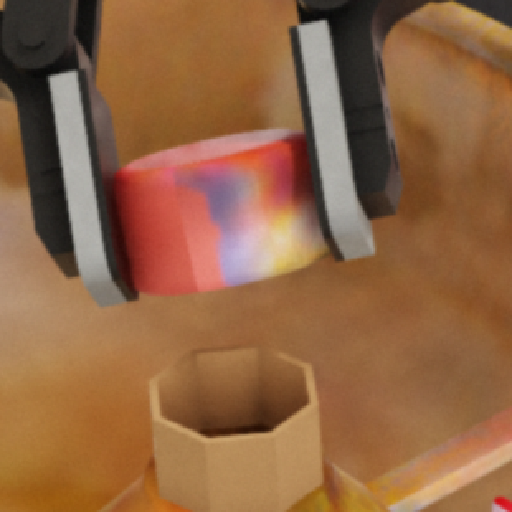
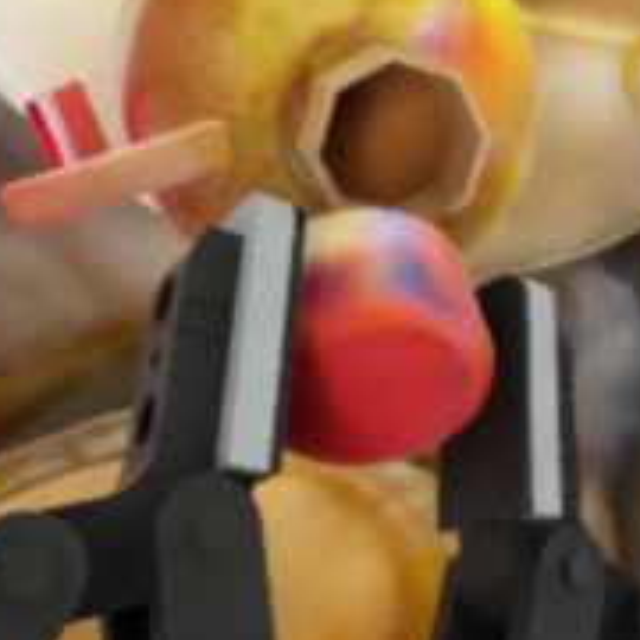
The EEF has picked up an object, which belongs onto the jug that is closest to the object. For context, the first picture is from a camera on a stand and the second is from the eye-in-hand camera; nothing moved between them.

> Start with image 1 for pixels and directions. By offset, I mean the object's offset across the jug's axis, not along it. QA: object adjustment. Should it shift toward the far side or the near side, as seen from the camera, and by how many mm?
Near side, 23.9 mm

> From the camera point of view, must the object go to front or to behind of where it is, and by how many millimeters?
To front, 23.9 mm

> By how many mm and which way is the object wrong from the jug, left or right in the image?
1.9 mm right

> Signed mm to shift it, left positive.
1.9 mm

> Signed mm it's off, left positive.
-1.9 mm

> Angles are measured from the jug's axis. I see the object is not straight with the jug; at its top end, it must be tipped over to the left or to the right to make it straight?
It must be tipped to the right.

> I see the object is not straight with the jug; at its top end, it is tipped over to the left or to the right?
It is tipped to the left.

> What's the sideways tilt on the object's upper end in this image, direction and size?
Left, 9°

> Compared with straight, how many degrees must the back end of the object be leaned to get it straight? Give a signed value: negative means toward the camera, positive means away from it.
-25°
